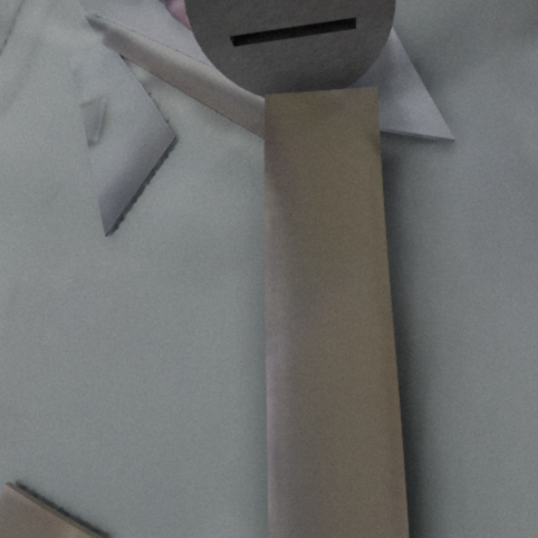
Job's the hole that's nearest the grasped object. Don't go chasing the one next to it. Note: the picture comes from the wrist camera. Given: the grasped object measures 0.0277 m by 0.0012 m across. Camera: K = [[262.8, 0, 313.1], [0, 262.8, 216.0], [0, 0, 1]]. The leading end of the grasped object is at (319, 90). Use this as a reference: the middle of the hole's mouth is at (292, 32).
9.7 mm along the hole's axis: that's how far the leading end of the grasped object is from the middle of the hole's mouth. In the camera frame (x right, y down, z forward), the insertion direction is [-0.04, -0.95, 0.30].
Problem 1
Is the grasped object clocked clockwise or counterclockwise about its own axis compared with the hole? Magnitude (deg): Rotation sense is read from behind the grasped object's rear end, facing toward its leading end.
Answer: 0 degrees
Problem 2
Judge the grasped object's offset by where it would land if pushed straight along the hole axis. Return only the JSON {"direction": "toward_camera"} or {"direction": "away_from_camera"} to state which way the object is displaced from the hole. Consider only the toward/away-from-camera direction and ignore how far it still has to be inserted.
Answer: {"direction": "away_from_camera"}
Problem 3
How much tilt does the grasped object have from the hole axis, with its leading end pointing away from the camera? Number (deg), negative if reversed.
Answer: -7
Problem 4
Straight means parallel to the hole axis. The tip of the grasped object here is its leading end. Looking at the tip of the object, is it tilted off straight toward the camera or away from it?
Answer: Toward
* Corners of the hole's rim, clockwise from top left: (229, 36), (356, 17), (356, 28), (233, 46)
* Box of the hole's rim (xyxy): [229, 17, 356, 46]
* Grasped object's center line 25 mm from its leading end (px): (324, 188)
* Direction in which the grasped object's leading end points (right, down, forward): [-0.04, -0.98, 0.17]
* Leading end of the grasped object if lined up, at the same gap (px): (292, 65)
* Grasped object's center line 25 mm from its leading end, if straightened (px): (324, 183)
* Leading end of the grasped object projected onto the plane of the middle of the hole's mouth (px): (318, 59)
